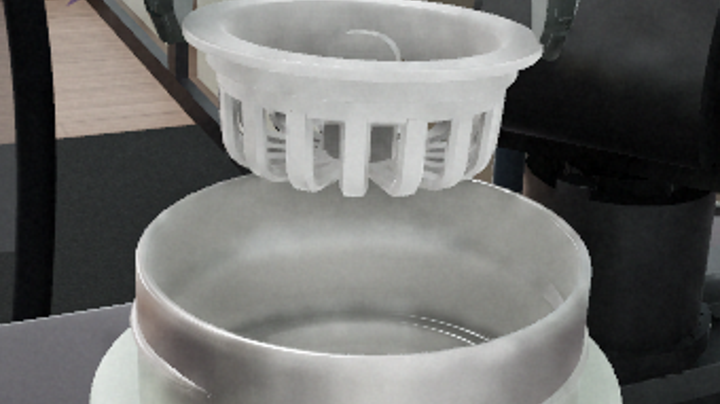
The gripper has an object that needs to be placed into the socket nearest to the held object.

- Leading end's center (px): [358, 163]
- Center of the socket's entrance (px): [368, 245]
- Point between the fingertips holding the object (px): [365, 8]
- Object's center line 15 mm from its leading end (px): [365, 44]
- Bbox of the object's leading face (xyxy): [230, 128, 483, 205]
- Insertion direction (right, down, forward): [-0.08, 0.94, 0.34]
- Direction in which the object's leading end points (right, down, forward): [-0.08, 0.96, 0.27]
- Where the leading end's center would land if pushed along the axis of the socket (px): [357, 189]
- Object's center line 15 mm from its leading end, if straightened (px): [363, 46]
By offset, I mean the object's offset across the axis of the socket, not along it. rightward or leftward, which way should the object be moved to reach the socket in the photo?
rightward
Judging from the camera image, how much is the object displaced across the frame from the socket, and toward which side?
1.5 mm toward the left
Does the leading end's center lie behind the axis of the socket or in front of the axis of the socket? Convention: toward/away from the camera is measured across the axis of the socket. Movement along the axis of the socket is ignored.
Behind
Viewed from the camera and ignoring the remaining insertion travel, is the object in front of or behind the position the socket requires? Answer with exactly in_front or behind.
behind
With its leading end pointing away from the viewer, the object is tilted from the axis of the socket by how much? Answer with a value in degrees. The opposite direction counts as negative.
-4
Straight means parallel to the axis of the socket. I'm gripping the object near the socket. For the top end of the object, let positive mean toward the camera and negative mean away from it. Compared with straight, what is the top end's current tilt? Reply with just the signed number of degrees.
-4
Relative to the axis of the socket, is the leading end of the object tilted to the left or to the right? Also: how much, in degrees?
Left, 1°
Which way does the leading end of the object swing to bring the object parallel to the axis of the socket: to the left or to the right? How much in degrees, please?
Right, 1°
